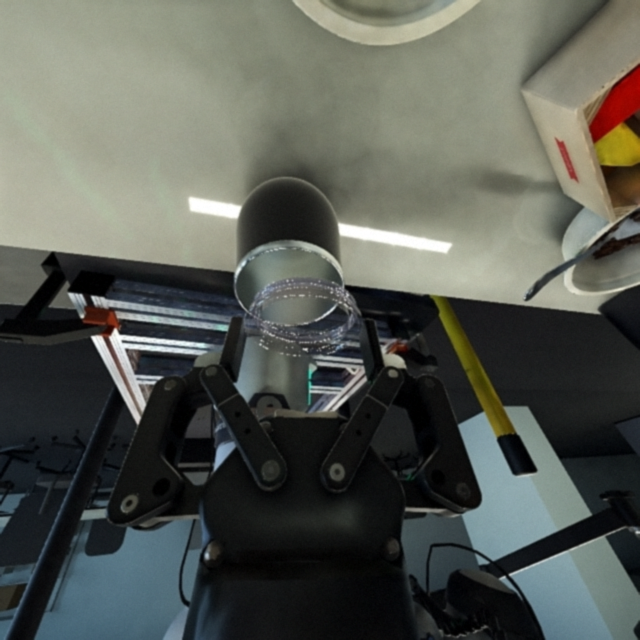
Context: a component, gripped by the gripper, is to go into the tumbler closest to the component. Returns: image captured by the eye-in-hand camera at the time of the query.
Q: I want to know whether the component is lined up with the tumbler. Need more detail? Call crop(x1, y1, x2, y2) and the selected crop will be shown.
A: crop(140, 180, 410, 450)
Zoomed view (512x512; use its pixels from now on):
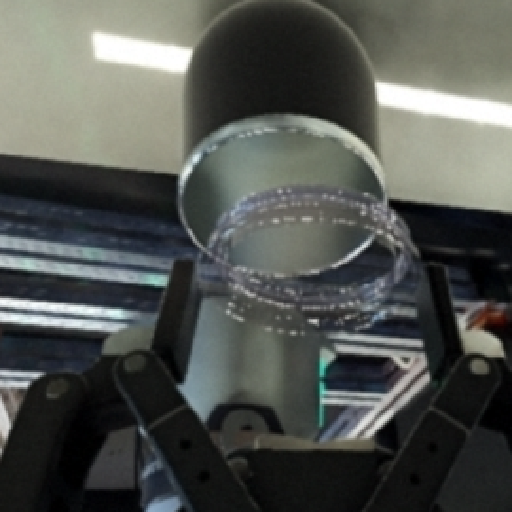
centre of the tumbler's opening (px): (285, 214)
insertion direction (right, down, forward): [-0.09, -0.78, 0.62]
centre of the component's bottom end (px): (312, 246)
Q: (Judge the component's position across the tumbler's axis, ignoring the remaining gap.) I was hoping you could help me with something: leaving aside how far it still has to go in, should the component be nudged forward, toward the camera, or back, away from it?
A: forward
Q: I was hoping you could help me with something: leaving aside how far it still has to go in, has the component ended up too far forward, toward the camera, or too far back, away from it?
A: back
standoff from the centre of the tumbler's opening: 13.6 mm
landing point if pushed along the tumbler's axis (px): (310, 220)
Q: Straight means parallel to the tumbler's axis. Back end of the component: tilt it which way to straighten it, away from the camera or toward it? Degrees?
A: Toward the camera, 5.1°
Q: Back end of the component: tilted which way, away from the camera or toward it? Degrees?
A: Away from the camera, 5.1°
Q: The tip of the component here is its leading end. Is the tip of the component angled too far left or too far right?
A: Too far right
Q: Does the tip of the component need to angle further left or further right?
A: Further left
